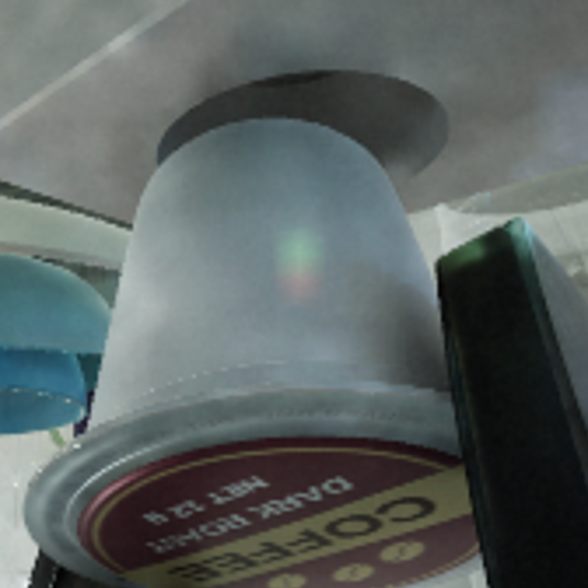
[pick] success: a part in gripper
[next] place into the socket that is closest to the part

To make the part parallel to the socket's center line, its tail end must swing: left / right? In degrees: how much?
Left, 1°

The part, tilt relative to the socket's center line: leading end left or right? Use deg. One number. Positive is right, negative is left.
-1

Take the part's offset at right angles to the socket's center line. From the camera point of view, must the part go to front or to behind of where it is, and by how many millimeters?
To front, 3.0 mm

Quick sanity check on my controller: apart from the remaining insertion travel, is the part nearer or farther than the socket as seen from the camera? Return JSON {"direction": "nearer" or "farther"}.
{"direction": "farther"}

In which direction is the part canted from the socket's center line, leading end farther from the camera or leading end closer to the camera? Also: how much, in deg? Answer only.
Farther, 27°

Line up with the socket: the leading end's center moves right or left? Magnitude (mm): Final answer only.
Right, 5.8 mm

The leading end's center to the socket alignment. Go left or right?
Right

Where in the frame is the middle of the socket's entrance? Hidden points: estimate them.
(299, 158)

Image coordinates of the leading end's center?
(265, 225)

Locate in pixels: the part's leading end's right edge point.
(394, 211)

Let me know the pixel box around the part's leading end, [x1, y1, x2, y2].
[138, 112, 393, 308]

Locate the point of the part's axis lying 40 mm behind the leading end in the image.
(286, 483)

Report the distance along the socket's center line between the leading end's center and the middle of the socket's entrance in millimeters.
8.7 mm

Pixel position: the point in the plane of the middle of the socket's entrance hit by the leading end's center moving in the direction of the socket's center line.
(261, 171)

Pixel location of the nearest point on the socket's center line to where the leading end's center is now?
(305, 214)

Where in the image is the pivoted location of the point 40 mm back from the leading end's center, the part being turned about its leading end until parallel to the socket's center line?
(287, 512)
